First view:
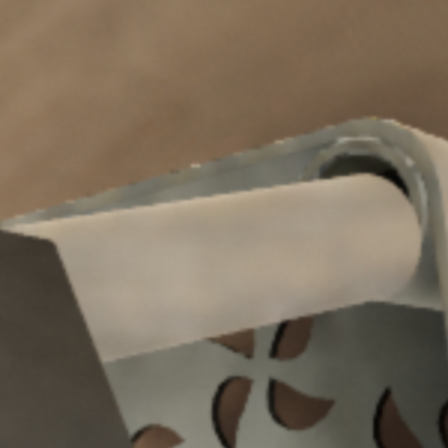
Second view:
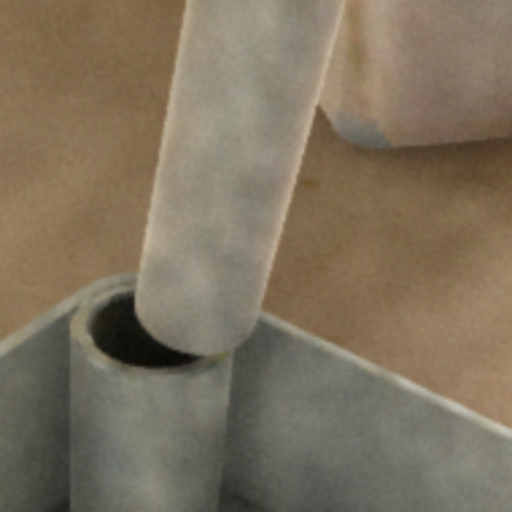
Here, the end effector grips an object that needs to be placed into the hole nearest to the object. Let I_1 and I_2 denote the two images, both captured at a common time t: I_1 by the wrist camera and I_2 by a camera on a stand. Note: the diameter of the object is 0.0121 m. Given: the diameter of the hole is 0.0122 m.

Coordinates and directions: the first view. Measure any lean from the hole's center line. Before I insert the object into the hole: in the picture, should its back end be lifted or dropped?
Lifted
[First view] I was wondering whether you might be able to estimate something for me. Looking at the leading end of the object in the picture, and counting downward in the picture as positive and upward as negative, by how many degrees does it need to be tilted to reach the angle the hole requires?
+13°
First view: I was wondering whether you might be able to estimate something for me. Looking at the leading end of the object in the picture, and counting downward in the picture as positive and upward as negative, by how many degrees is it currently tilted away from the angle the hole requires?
-13°
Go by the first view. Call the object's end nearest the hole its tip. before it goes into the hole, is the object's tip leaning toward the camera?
yes
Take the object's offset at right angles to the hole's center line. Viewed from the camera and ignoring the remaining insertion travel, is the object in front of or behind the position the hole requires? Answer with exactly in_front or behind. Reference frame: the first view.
in_front
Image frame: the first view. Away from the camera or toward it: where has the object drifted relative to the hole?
Toward it
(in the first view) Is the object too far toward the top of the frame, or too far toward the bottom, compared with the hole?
Too far toward the bottom
